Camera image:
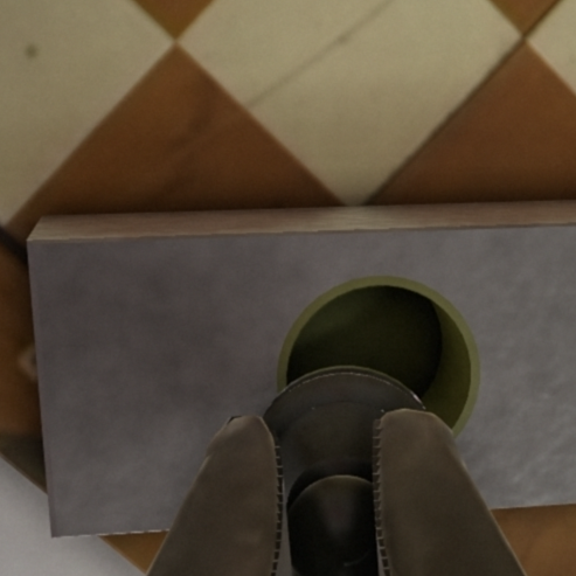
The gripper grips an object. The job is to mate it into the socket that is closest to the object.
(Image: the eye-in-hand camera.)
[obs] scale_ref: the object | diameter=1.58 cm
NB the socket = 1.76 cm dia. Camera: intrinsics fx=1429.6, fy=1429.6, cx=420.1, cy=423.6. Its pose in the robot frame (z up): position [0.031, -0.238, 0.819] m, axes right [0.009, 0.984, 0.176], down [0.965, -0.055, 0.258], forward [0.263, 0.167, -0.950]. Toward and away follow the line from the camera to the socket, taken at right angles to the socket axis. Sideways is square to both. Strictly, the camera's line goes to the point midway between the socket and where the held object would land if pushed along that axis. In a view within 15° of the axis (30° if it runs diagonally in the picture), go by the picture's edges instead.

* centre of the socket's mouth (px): (379, 377)

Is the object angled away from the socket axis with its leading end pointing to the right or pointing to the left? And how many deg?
right, 8 deg

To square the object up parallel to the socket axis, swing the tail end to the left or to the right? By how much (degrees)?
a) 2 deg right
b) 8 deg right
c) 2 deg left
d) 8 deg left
b
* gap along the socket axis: 14.1 mm

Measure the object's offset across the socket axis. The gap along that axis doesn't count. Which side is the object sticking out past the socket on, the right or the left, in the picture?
left

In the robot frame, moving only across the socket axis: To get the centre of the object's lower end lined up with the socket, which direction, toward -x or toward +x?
-x
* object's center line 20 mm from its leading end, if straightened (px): (382, 531)

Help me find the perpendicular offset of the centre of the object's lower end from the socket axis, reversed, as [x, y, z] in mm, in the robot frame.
[-3.1, 5.0, 0.0]
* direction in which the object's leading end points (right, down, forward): [-0.03, -0.27, 0.96]

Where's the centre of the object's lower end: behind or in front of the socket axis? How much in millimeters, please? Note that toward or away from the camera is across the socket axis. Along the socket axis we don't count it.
behind, 0.6 mm
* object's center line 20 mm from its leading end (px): (342, 536)
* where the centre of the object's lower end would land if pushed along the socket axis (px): (327, 412)
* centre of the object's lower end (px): (346, 454)

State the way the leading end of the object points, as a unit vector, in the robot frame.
[-0.01, 0.14, -0.99]
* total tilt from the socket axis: 8 deg
